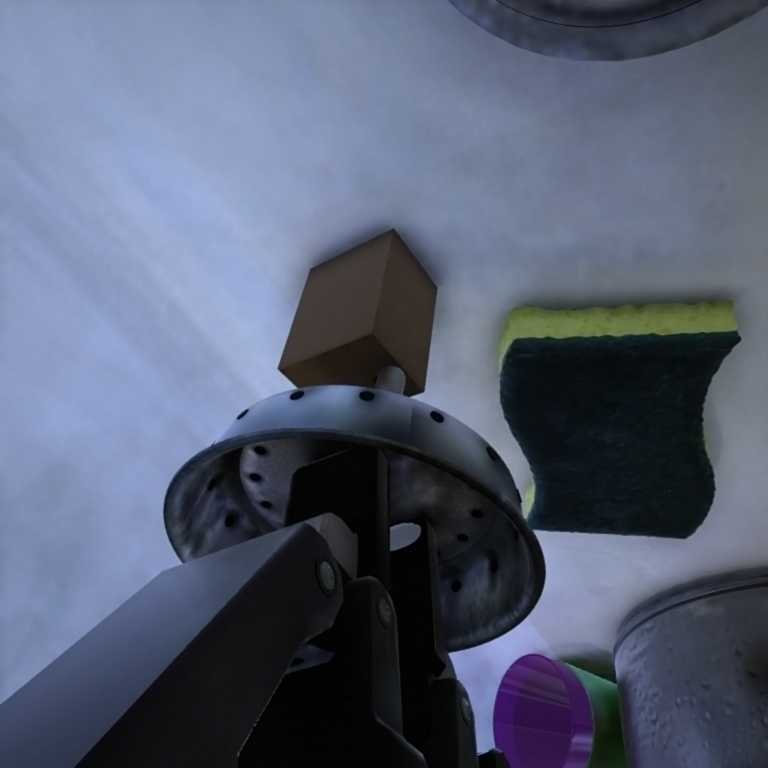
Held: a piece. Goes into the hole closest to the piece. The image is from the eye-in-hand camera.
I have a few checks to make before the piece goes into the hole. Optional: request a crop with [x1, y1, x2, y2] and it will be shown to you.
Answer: [290, 300, 450, 460]
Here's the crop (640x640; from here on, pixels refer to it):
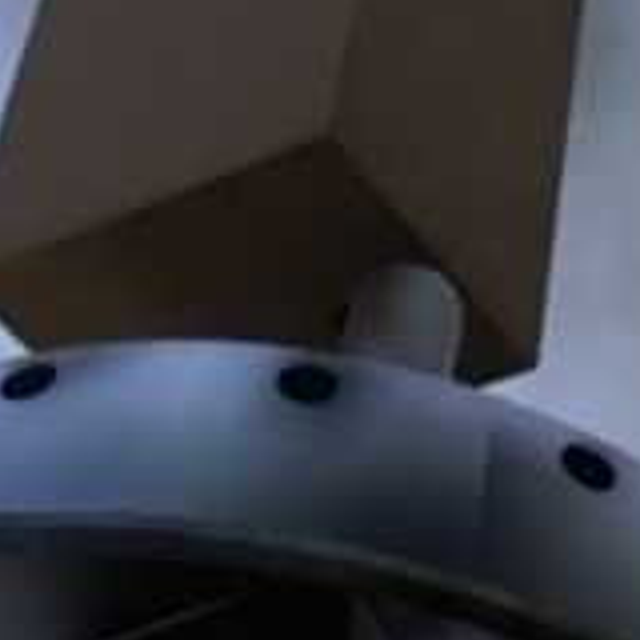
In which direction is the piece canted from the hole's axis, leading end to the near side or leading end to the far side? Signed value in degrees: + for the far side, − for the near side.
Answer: 6
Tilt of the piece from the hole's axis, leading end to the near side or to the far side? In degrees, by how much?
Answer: Far side, 6°
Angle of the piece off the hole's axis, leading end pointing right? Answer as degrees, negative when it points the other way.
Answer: 2
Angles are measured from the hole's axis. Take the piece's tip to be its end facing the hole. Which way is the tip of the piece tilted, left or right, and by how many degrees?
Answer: Right, 2 degrees
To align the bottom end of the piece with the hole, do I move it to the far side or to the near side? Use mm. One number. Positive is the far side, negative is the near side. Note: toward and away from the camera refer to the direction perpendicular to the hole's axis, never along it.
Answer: 8.4
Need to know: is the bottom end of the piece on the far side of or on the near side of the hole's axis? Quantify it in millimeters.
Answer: Near side, 8.4 mm
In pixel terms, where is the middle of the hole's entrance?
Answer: x=387, y=338
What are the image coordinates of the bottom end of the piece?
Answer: x=410, y=297
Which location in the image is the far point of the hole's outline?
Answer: x=380, y=376
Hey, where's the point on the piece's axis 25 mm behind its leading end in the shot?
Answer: x=350, y=556
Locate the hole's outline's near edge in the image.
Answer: x=393, y=298
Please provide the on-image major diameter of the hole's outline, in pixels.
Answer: 122 px
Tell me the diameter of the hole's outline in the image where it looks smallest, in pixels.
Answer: 79 px
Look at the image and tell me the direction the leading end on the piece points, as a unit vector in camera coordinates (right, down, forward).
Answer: [0.16, -0.67, 0.73]
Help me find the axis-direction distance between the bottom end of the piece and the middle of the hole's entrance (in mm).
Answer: 3.2 mm
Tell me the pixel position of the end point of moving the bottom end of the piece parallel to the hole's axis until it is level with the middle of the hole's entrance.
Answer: x=415, y=264
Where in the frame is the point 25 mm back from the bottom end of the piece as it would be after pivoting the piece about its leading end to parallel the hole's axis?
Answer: x=361, y=583
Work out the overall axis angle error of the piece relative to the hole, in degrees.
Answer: 6°
